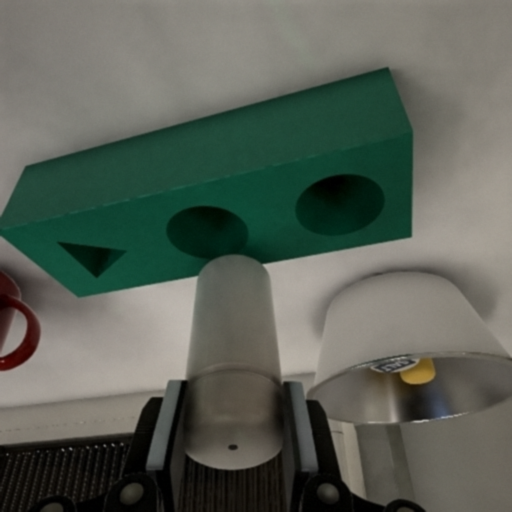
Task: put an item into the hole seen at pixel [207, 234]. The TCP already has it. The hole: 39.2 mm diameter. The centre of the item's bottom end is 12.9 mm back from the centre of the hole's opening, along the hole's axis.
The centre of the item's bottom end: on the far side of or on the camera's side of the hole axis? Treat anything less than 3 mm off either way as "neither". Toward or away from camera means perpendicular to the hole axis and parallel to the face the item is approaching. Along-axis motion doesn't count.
Far side
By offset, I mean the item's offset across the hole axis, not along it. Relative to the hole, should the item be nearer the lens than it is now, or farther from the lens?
Nearer
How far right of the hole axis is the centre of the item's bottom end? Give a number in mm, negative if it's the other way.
14.1
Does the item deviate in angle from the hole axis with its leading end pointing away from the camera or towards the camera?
Away
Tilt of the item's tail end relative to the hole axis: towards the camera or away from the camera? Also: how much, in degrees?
Towards, 18 deg
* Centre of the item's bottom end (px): (234,281)
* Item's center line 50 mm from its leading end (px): (233,360)
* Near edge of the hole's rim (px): (208,206)
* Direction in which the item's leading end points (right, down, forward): [-0.04, -0.58, 0.81]
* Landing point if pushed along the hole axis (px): (234,261)
